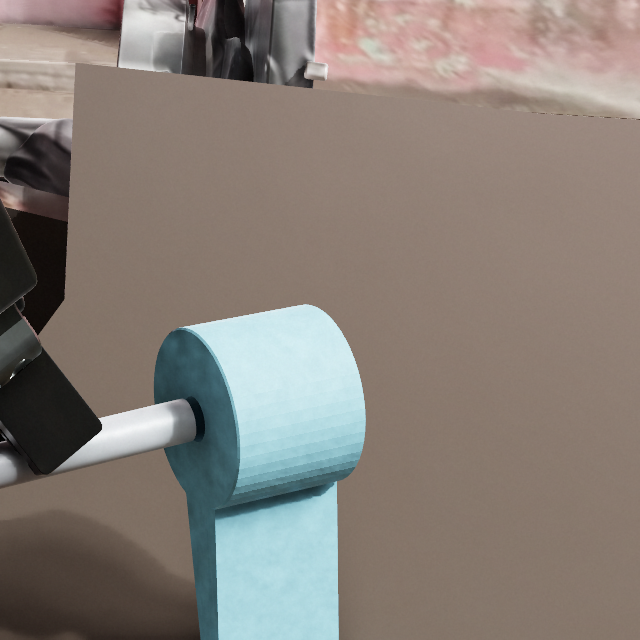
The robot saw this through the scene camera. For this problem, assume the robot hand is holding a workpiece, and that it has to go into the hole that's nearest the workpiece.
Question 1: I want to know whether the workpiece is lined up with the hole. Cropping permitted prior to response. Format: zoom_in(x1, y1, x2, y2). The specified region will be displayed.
zoom_in(70, 340, 230, 500)
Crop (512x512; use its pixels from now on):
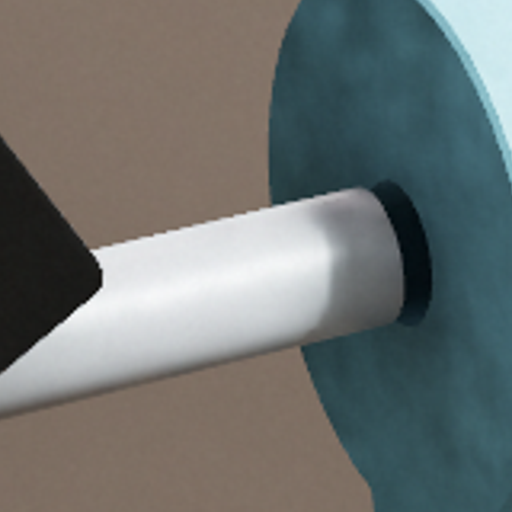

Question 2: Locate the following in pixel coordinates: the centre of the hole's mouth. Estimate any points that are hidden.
[397, 253]

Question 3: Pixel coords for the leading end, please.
[376, 254]

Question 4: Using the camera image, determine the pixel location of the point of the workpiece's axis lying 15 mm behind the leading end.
[217, 293]

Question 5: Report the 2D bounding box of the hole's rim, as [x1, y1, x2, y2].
[363, 179, 432, 327]

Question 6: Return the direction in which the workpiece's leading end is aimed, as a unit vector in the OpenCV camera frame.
[0.89, -0.20, 0.42]

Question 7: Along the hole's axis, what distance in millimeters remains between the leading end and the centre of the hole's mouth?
2 mm

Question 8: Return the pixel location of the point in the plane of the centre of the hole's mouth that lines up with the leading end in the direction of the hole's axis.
[398, 249]

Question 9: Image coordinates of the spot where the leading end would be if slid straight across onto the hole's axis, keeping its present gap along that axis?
[375, 258]

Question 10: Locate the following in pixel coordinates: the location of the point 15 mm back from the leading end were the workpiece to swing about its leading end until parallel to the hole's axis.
[220, 287]

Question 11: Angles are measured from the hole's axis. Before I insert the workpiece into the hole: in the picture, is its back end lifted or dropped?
Dropped

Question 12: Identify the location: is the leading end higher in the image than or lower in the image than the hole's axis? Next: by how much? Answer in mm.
0 mm

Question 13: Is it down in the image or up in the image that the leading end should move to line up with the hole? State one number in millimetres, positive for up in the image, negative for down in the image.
0

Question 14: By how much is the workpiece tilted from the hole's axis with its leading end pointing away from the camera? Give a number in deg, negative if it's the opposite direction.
-4

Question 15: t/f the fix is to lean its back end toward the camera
true
